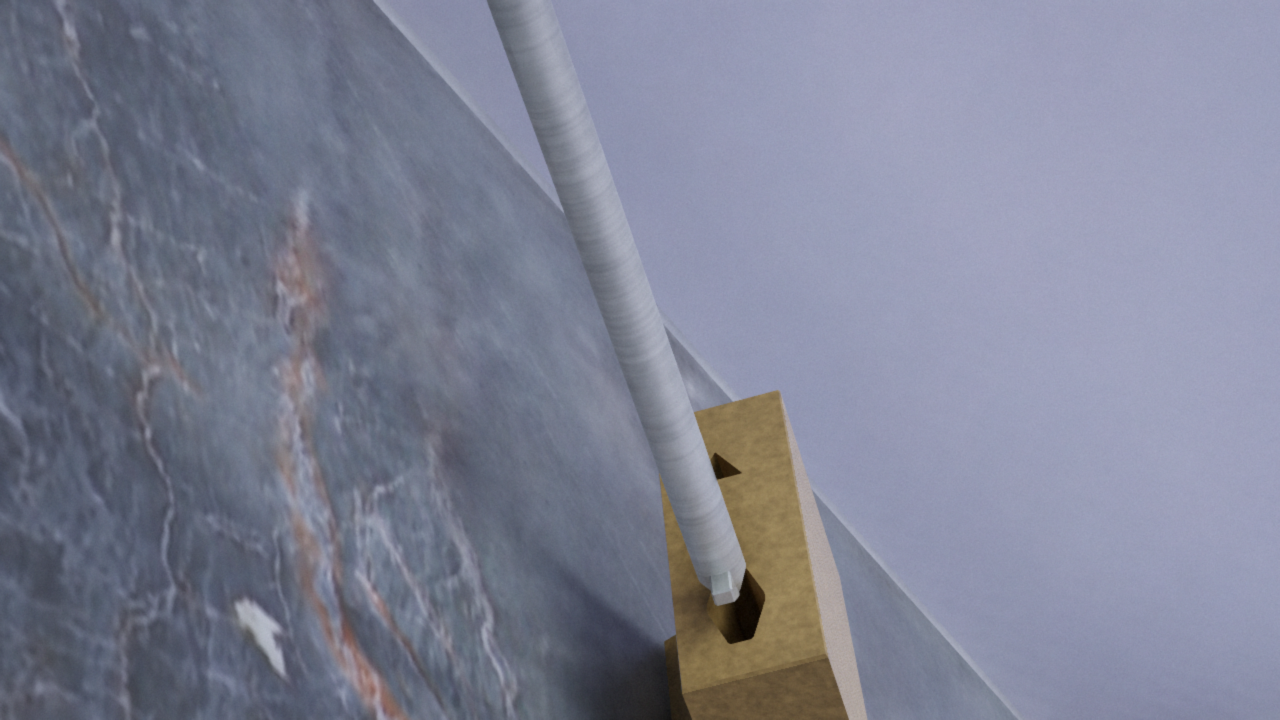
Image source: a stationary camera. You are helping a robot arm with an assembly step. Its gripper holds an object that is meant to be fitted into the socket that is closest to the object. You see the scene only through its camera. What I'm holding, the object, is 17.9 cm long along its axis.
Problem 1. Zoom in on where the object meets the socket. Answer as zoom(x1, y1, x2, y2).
zoom(530, 260, 990, 720)
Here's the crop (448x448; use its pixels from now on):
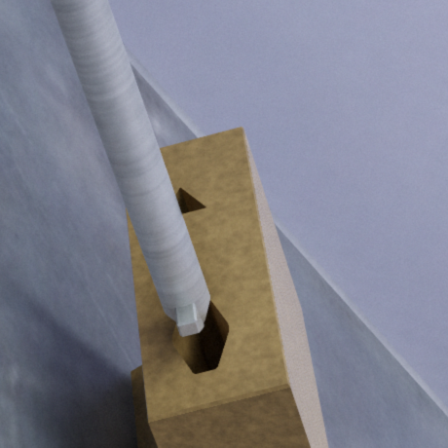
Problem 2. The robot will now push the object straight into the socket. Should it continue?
Yes. It's lined up and straight, so guide it straight in.
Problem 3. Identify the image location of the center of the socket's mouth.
[200, 333]
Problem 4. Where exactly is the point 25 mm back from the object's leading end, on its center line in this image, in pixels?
[148, 193]
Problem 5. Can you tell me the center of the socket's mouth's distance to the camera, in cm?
31.5 cm
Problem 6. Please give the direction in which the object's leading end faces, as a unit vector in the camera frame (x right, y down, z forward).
[0.27, 0.76, 0.58]
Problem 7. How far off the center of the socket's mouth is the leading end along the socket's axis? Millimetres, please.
2.5 mm
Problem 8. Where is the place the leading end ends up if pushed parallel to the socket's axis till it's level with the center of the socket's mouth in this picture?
[197, 333]
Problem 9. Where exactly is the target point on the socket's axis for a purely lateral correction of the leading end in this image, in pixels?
[196, 321]
